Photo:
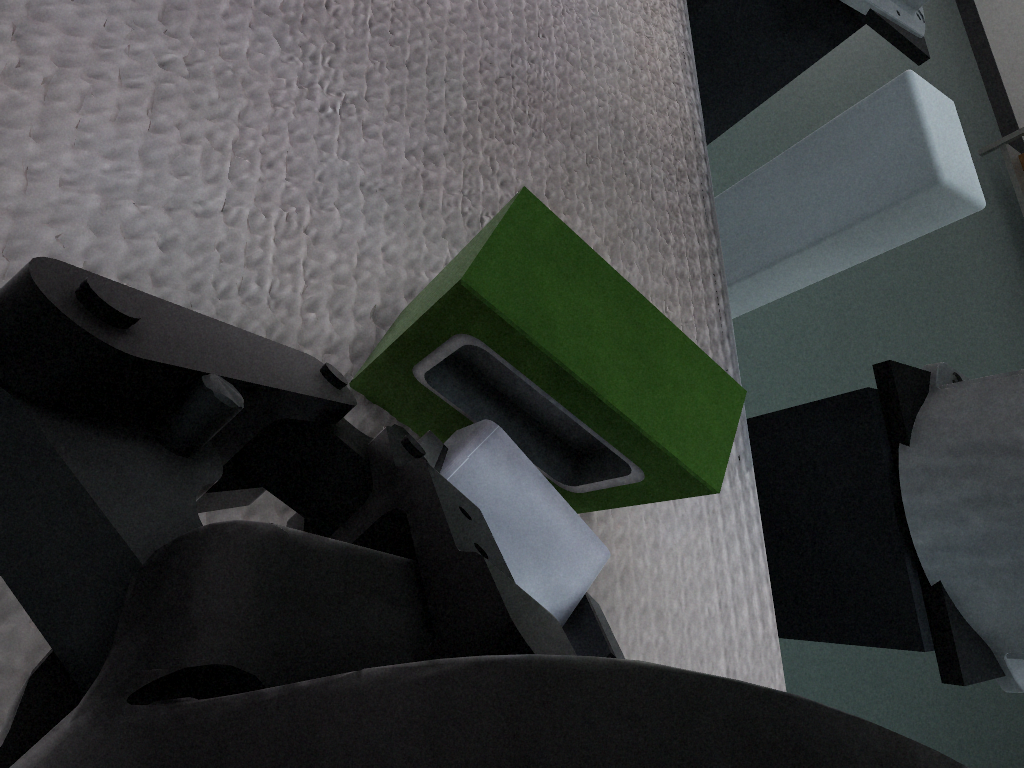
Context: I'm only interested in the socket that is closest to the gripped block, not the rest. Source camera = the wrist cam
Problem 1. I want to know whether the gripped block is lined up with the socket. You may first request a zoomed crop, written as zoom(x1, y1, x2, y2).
zoom(390, 290, 740, 640)
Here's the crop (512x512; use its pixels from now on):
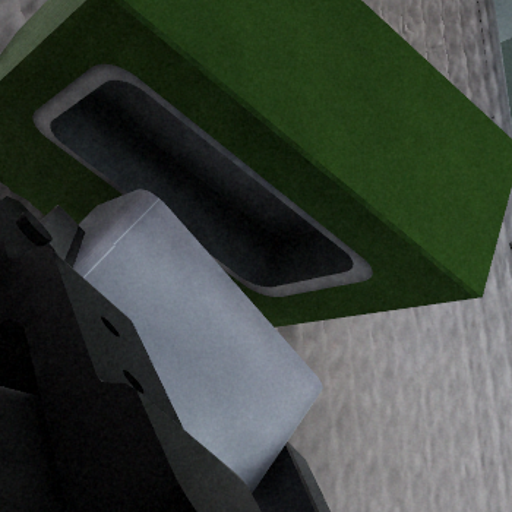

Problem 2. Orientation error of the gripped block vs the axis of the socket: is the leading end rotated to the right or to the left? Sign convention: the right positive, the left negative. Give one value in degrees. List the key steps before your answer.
Leading end at (204, 296)
10 mm back along its center line: (171, 337)
If it were straight, that would be at (182, 344)
The difference has a component of 13.3 px to the left
At about 5.65 px/mm, that's 13.3 / 5.65 = 2.4 mm
Its back end leans asin(2.4 / 10) = 14° that way, so its leading end points to the right
Answer: 14

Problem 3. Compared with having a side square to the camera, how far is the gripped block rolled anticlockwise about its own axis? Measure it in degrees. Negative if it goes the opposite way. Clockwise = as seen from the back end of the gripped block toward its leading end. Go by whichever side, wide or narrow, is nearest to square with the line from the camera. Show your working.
Across its leading end, its midline runs from (116, 197) to (288, 390)
Square to the camera, that would run from (103, 210) to (310, 386)
So it's rolled about 20° clockwise
Answer: -20

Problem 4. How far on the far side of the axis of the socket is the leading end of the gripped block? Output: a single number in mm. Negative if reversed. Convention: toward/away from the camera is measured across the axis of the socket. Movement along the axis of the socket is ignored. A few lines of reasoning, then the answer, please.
Leading end at (204, 296), socket at (198, 195)
Gap along the axis ≈ 9.1 mm
Pushed straight in, it lands at (223, 255)
Its miss has a component of 42.7 px further from the camera
Scale that way ≈ 2.45 px/mm
Offset = 42.7 / 2.45 = 17.4 mm
Answer: 17.4

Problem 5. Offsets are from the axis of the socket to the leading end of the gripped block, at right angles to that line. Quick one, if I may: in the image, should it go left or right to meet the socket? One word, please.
left

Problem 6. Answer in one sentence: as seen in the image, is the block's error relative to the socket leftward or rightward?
Its error is rightward.

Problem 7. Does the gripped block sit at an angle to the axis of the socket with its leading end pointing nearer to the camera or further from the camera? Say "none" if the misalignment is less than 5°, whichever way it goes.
none
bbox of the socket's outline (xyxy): [41, 71, 365, 290]
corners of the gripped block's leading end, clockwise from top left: (88, 208), (148, 185), (332, 393), (250, 388)
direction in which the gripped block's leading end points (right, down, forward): [0.61, -0.63, 0.49]
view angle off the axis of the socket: 62°
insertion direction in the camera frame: [0.41, -0.76, 0.51]
